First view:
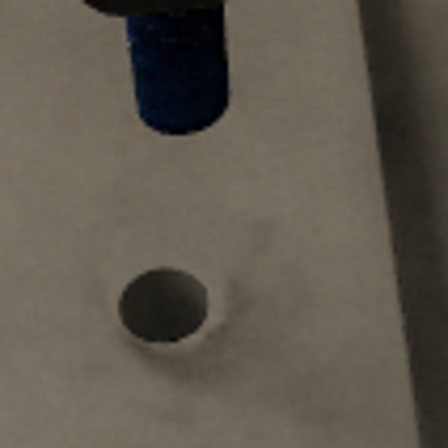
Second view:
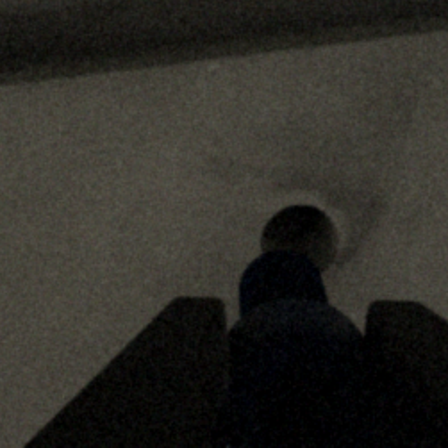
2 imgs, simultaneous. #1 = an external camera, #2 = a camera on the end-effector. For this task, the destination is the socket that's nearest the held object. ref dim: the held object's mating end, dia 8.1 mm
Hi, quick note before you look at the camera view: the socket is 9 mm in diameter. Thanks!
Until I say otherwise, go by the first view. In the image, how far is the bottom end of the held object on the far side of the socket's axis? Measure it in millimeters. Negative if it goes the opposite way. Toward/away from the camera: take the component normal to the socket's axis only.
4.2
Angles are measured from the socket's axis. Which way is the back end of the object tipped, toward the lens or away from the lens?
Away from the lens
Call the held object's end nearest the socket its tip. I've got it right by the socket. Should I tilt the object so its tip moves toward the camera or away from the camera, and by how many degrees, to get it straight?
Tip away from the camera, 3°
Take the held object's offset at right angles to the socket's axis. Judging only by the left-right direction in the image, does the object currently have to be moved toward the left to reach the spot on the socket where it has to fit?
Yes
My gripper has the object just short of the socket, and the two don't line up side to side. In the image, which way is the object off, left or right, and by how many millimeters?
Right, 4.8 mm
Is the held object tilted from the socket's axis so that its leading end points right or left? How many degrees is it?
1° left
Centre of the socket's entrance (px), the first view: [163, 304]
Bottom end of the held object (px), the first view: [183, 103]
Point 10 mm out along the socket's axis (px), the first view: [153, 248]
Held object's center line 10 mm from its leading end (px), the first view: [174, 21]
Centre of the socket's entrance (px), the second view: [300, 242]
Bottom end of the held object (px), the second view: [280, 287]
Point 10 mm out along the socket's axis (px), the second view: [311, 271]
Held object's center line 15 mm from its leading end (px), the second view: [289, 345]
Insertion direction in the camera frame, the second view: [-0.09, -0.22, 0.97]
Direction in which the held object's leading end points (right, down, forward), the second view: [-0.03, -0.21, 0.98]
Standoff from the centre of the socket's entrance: 25.6 mm
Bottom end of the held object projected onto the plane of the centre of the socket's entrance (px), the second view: [256, 212]
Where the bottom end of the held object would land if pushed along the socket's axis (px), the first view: [205, 264]
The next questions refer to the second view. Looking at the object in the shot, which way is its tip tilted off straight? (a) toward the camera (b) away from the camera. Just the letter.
b
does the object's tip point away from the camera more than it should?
yes
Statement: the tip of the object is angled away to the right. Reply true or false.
true
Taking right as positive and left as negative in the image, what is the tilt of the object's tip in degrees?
3°
